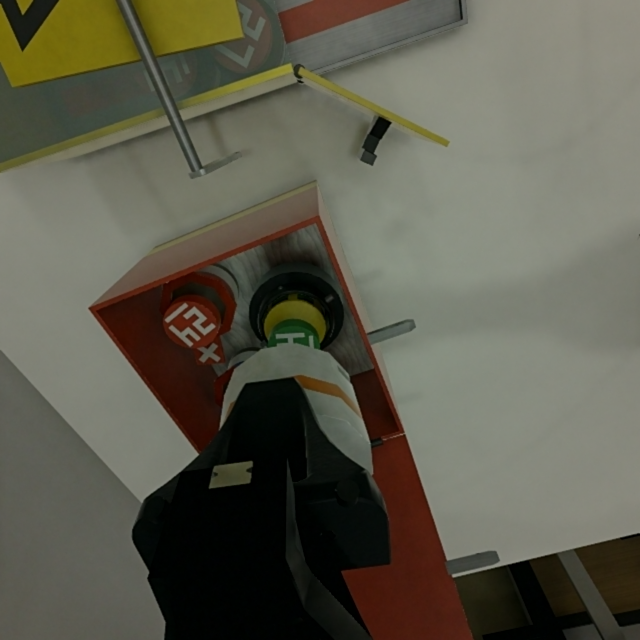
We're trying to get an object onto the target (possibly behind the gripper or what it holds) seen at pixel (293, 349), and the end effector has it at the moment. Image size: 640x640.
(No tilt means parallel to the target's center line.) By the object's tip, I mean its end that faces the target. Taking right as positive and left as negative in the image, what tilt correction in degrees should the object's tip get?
5.5°
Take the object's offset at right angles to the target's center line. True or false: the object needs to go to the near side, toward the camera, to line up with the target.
False
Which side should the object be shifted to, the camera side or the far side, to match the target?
The far side, 4.1 mm.
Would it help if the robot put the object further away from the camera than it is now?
Yes
